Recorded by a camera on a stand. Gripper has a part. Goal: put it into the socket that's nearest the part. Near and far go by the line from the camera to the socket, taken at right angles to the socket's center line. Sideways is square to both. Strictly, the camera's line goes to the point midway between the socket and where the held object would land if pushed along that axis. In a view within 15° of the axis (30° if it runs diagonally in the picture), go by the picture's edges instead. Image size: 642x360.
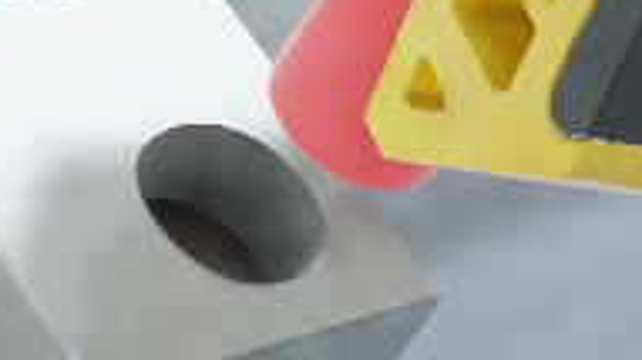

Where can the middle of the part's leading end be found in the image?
[352, 121]

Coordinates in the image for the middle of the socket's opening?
[231, 202]

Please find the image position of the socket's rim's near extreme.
[192, 260]

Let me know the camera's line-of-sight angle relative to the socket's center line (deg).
50

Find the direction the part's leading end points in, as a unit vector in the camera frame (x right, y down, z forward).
[-0.45, 0.61, 0.65]

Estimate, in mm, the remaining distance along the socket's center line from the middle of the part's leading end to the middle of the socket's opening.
10.9 mm

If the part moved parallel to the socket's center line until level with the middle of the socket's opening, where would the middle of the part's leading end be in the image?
[295, 203]

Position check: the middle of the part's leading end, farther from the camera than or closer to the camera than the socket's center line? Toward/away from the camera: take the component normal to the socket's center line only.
Farther

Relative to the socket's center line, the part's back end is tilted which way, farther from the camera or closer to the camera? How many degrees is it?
1 degree farther

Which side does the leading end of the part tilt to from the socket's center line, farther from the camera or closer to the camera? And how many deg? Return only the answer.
1 degree closer

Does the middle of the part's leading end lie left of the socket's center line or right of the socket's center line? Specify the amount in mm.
4.5 mm right
